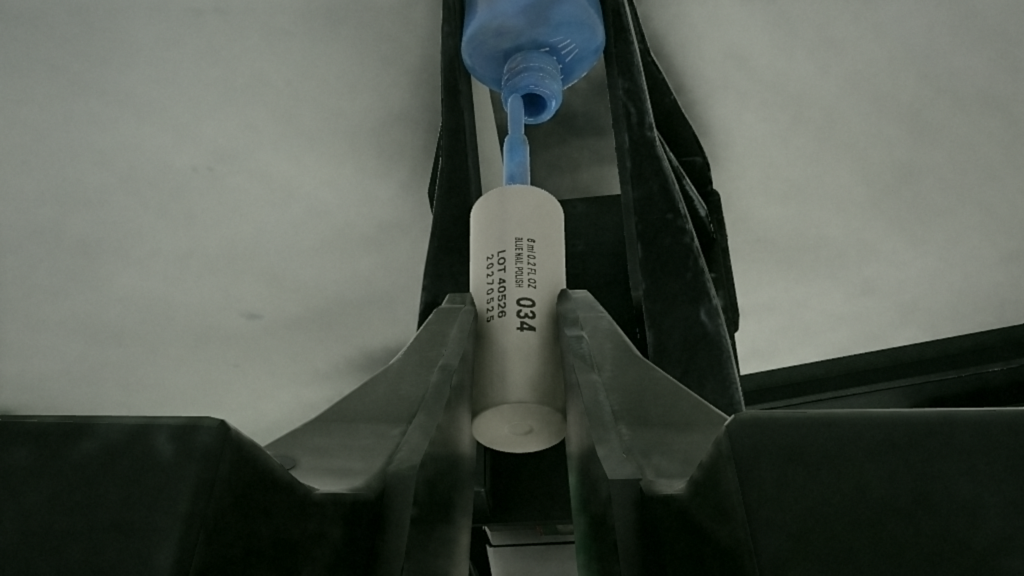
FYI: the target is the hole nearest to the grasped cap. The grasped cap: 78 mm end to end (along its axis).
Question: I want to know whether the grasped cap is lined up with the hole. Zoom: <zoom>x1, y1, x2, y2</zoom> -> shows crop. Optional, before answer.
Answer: <zoom>420, 60, 610, 250</zoom>
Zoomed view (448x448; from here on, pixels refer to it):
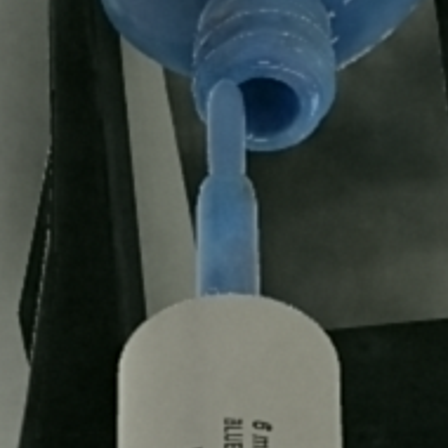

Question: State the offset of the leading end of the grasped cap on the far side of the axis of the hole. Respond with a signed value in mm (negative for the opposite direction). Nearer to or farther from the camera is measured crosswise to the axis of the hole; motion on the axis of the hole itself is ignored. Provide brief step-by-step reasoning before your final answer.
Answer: Leading end at [225, 85], hole at [263, 106]
Gap along the axis ≈ 1.1 mm
Pushed straight in, it lands at [225, 77]
Its miss has a component of 29.3 px nearer to the camera
Scale that way ≈ 8.91 px/mm
Offset = 29.3 / 8.91 = 3.3 mm
Answer: -3.3

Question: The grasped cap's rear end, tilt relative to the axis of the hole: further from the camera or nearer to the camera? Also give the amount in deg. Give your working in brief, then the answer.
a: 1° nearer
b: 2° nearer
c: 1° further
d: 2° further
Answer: If it were straight, the grasped cap would be seen about 40° from end-on
It's seen about 38° from end-on
Its rear end leans 40 - 38 = 2° nearer to the camera, so its leading end points further from the camera
Answer: b

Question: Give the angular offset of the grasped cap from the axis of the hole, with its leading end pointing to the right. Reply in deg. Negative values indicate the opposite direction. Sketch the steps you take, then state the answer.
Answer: Leading end at [225, 85]
30 mm back along its center line: [228, 332]
If it were straight, that would be at [221, 340]
The difference has a component of 7.4 px to the right
At about 12.91 px/mm, that's 7.4 / 12.91 = 0.6 mm
Its rear end leans asin(0.6 / 30) = 1° that way, so its leading end points to the left
Answer: -1

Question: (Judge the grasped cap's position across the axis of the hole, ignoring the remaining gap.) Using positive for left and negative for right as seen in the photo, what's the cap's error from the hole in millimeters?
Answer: +3.3 mm
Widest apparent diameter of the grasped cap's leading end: 32 px
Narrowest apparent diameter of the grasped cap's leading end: 25 px
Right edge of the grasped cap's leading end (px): [241, 85]
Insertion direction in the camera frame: [0.01, -0.79, 0.61]
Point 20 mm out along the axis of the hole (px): [262, 269]
